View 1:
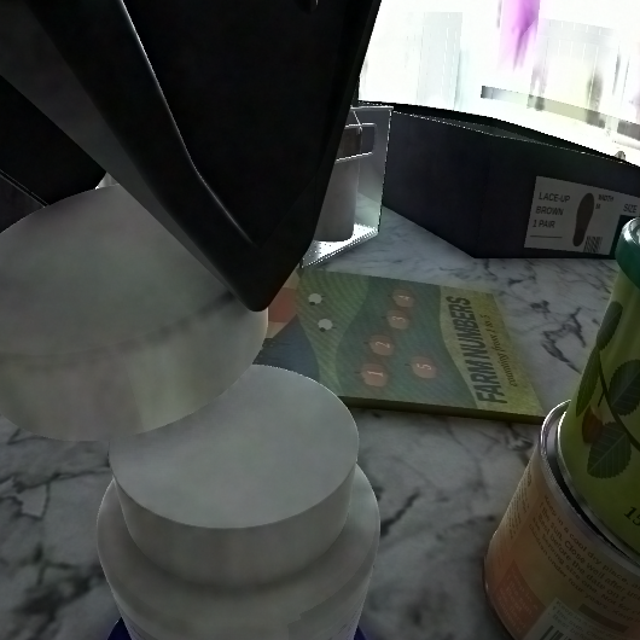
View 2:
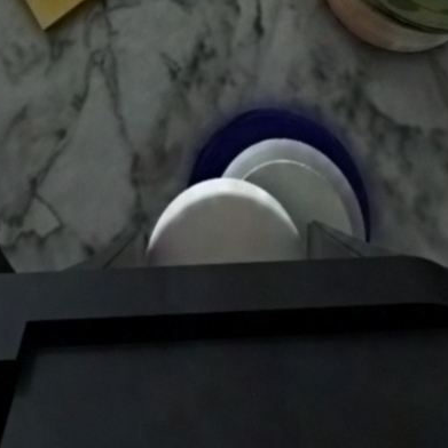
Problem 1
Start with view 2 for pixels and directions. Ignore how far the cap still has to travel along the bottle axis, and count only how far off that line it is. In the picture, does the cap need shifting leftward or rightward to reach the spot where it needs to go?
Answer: It needs shifting rightward.
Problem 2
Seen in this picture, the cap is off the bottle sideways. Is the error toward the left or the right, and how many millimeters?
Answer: Toward the left, 18.5 mm
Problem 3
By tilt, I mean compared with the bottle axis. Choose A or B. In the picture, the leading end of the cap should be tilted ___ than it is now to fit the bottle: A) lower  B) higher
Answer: A
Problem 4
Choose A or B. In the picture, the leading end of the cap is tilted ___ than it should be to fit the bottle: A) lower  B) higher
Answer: B
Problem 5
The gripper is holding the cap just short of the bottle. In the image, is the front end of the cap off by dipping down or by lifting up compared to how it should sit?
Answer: up
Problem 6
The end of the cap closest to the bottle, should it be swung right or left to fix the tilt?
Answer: It should be swung right.
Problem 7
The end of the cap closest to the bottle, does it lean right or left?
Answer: It leans left.
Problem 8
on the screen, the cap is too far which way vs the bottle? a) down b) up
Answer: a
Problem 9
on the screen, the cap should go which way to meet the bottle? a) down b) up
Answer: b
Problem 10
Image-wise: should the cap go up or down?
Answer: Up
